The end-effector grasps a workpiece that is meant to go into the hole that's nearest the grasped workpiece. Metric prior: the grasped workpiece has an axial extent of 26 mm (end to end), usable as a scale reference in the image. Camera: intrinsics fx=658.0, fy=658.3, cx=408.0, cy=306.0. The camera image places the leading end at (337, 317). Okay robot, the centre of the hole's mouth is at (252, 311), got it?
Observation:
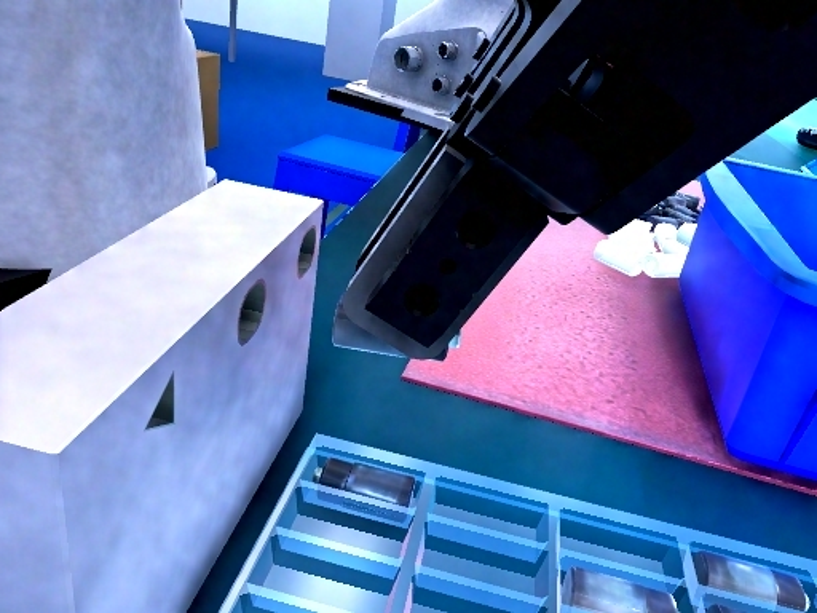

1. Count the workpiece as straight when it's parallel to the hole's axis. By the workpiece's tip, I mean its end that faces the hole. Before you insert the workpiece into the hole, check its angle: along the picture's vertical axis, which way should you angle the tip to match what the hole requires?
Up
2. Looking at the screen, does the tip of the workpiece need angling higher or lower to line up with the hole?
Higher
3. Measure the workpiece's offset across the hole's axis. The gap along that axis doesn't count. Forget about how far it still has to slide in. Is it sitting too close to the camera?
No
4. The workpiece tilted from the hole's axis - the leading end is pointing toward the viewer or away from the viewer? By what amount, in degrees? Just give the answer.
Toward, 4°
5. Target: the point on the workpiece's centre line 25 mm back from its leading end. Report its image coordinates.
(453, 337)
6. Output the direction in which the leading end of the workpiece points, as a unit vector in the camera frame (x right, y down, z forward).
[-0.99, -0.16, 0.02]
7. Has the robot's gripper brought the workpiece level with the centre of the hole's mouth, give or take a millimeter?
No
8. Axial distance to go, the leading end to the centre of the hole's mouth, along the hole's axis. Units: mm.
17.7 mm
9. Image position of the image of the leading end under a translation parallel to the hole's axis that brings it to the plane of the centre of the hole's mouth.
(257, 299)
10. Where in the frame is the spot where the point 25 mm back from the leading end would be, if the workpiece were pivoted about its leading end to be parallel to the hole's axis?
(452, 344)
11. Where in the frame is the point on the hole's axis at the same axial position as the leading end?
(332, 330)
